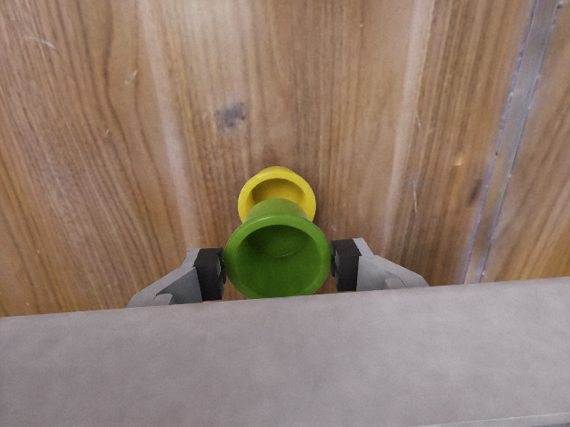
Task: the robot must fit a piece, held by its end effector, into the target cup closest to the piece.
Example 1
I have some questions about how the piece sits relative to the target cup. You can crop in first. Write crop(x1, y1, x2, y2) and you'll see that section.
crop(210, 130, 360, 280)
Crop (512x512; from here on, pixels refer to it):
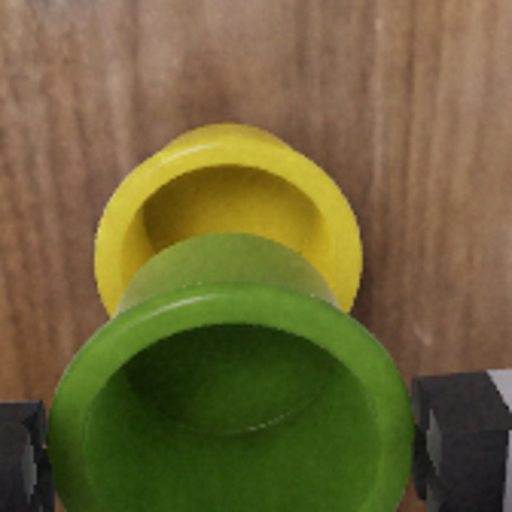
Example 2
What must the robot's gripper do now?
Shift the piece 2.1 mm away from the camera. Then guide it straight in.
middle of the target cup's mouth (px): (228, 268)
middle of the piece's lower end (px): (228, 337)
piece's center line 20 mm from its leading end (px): (230, 396)
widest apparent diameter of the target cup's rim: 218 px
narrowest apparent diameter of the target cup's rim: 196 px
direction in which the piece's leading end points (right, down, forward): [-0.04, -0.41, 0.91]
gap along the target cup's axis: 34.8 mm
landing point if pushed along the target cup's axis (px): (227, 259)
